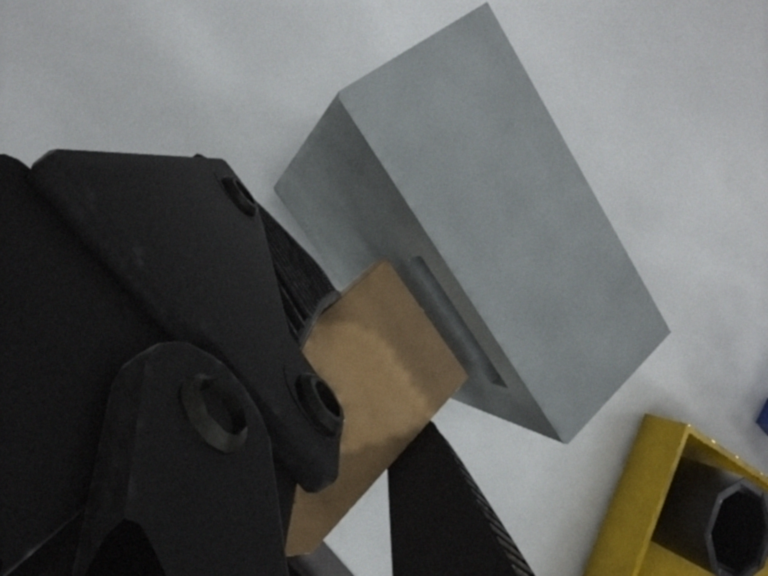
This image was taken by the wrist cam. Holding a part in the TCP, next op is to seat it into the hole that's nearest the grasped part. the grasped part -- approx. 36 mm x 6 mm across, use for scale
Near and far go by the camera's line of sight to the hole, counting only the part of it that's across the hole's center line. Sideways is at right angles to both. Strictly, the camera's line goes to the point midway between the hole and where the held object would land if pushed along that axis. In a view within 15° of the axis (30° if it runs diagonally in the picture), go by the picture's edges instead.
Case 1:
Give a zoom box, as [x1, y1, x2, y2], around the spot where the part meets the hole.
[290, 150, 620, 480]
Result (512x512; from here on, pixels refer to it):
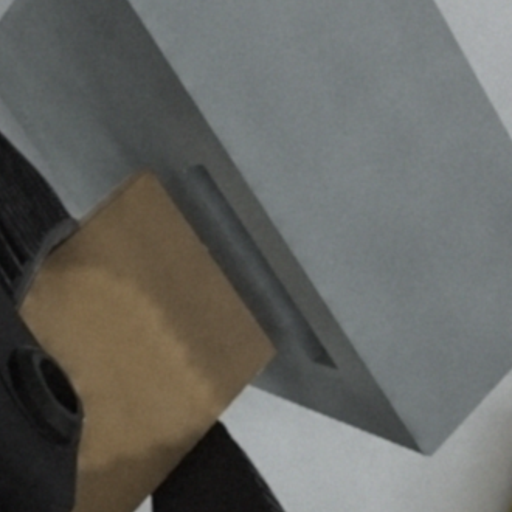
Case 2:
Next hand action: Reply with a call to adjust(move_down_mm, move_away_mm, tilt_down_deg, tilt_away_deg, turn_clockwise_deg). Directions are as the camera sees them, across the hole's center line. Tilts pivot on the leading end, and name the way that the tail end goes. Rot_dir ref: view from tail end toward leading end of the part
adjust(6.0, -6.1, -4, 6, -2)
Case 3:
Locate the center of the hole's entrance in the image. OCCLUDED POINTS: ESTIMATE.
(260, 269)
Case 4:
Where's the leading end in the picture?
(206, 263)
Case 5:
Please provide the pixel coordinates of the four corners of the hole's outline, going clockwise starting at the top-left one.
(181, 167), (203, 163), (339, 369), (311, 361)
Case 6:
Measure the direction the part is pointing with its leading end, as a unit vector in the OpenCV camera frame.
[0.68, -0.61, 0.41]
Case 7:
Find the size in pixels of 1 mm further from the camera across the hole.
2.5
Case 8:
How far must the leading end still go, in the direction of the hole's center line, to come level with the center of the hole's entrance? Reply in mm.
3.7 mm
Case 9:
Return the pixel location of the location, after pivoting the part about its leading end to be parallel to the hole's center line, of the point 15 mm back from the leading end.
(134, 324)
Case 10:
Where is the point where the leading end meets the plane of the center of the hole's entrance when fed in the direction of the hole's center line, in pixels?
(223, 248)
